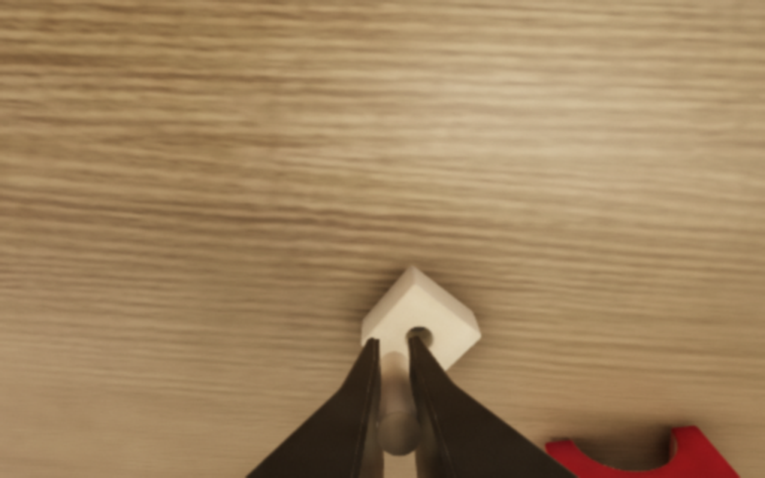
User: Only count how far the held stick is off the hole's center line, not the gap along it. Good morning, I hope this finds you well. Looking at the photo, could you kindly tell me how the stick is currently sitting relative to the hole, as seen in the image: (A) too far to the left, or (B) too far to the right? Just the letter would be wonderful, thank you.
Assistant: A
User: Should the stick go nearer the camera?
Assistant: No
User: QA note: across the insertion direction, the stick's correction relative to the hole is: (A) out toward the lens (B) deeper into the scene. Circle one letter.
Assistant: B
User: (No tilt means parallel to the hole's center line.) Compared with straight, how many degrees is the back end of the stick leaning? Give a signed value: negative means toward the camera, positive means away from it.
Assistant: -18.8°
